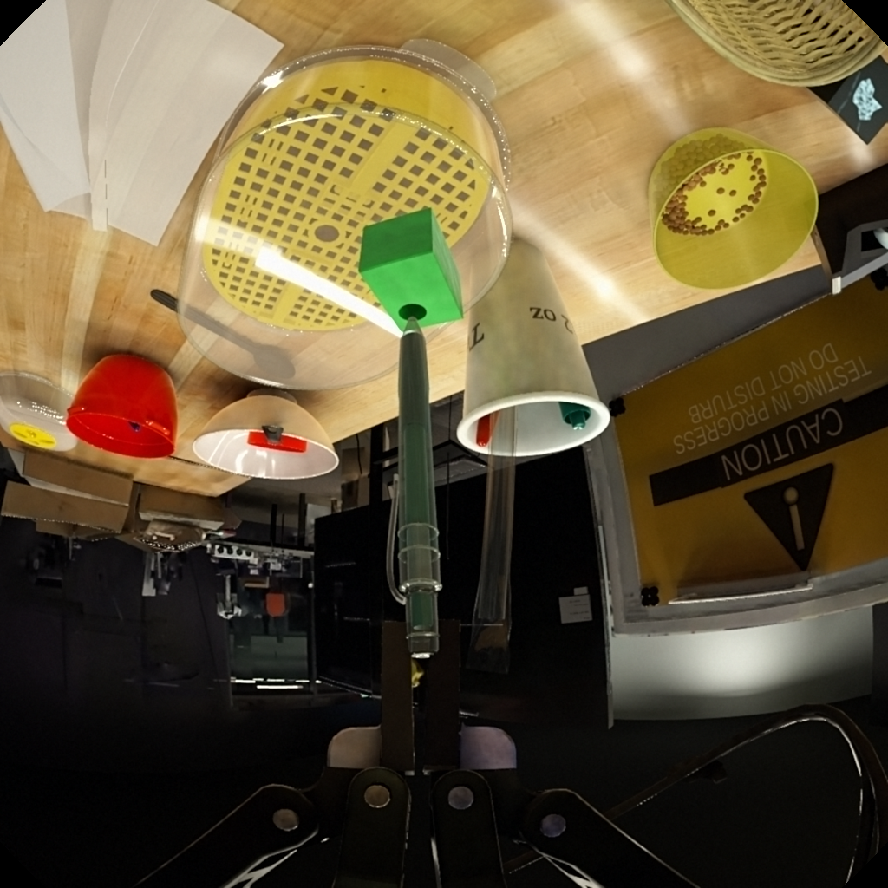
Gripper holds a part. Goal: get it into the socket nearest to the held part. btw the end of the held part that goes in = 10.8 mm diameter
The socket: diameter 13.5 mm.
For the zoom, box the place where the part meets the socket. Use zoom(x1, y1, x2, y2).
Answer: zoom(330, 270, 490, 430)
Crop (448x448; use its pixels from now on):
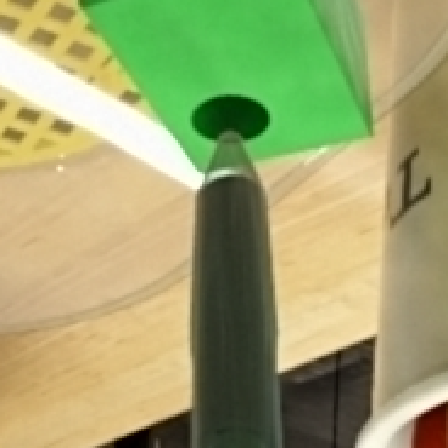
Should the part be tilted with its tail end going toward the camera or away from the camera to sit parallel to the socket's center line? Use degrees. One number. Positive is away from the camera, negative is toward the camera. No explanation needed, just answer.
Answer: 21
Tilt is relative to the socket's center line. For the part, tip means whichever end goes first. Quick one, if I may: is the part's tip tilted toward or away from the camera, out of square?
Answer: Away
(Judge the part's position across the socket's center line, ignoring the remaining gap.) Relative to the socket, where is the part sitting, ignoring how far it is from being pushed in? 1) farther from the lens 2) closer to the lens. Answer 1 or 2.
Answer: 2
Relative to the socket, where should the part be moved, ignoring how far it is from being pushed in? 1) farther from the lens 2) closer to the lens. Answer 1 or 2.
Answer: 1
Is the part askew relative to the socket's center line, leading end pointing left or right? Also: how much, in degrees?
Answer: 0 degrees
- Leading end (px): (230, 136)
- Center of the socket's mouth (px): (230, 119)
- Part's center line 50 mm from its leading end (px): (233, 345)
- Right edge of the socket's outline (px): (270, 119)
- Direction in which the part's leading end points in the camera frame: [-0.07, -0.76, 0.65]
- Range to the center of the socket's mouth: 19.8 cm
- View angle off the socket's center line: 51 degrees
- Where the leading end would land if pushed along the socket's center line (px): (230, 88)
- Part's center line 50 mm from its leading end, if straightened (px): (231, 423)
